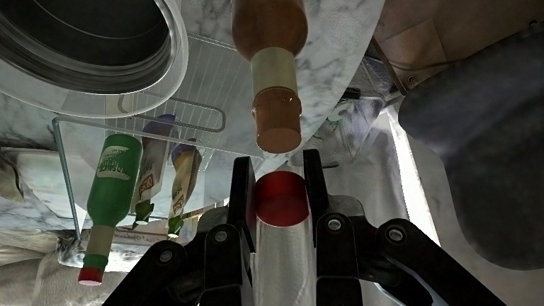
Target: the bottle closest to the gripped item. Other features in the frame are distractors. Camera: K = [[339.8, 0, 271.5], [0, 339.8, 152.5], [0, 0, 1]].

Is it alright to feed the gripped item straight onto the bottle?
Not yet. Tilt the gripped item's back end 12 deg away from the camera, pivoting on its leading end. Then guide it straight on.
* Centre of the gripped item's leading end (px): (280, 189)
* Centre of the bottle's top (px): (278, 141)
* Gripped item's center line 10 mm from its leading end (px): (281, 207)
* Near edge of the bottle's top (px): (278, 127)
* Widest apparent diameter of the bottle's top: 45 px
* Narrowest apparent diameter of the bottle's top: 26 px
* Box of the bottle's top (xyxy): [256, 127, 301, 153]
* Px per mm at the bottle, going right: 2.0
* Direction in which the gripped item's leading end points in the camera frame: [-0.01, -0.71, 0.70]
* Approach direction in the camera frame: [-0.03, -0.84, 0.55]
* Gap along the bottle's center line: 26.6 mm
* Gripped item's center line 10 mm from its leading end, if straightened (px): (281, 209)
